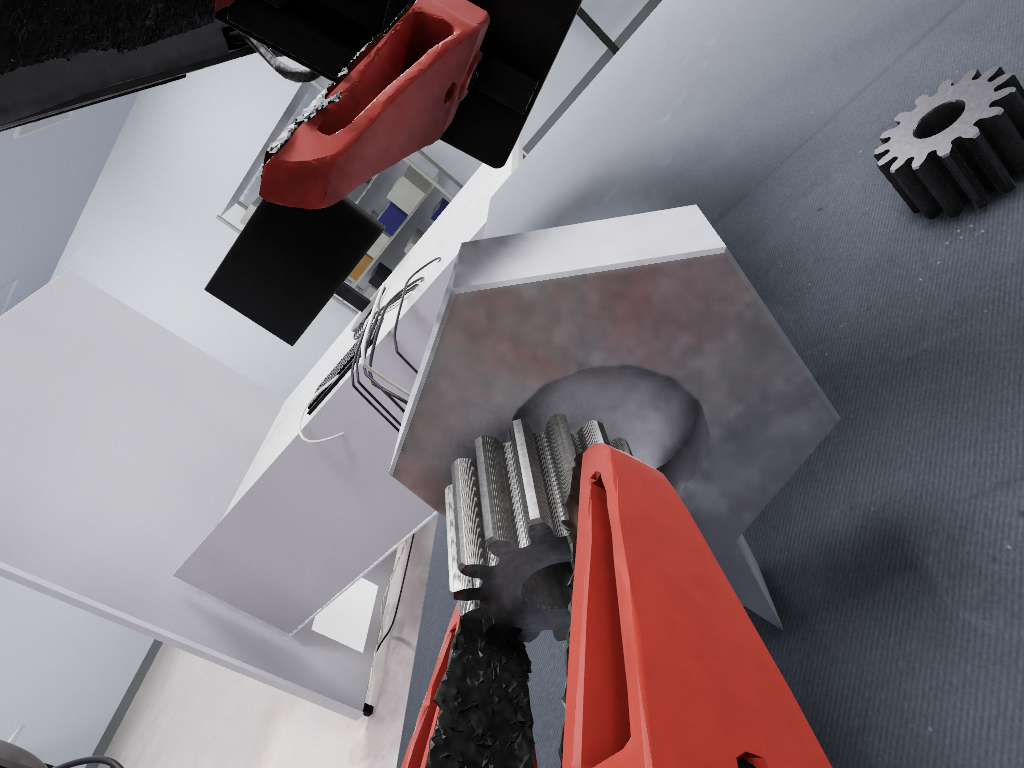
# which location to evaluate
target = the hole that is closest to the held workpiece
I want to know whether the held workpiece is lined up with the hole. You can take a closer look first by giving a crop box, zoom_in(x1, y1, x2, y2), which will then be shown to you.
zoom_in(250, 250, 750, 750)
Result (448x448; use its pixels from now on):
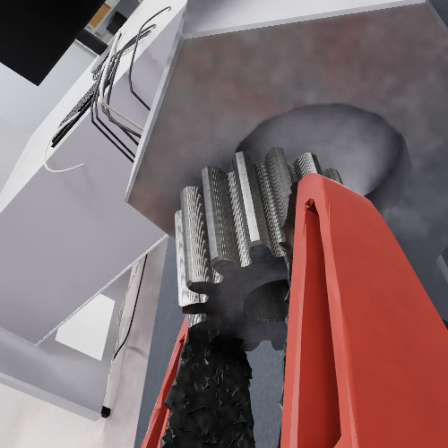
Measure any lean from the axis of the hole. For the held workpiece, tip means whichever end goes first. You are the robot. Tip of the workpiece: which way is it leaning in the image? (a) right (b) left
b
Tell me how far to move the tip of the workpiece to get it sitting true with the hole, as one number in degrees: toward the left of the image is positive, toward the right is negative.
-6.9°
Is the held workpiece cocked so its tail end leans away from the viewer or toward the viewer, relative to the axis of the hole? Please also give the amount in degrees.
5.8° away
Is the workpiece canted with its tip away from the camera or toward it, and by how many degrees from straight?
Tip toward the camera, 5.8°
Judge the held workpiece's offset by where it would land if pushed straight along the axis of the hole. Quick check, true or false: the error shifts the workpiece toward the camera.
False
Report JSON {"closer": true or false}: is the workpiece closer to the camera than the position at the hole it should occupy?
{"closer": false}
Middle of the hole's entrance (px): (319, 178)
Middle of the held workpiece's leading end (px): (261, 209)
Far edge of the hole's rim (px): (323, 241)
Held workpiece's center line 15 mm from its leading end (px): (271, 260)
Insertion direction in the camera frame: [0.01, -0.57, 0.82]
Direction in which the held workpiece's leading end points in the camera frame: [-0.12, -0.63, 0.77]
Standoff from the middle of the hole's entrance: 4.0 mm
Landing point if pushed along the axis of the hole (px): (260, 198)
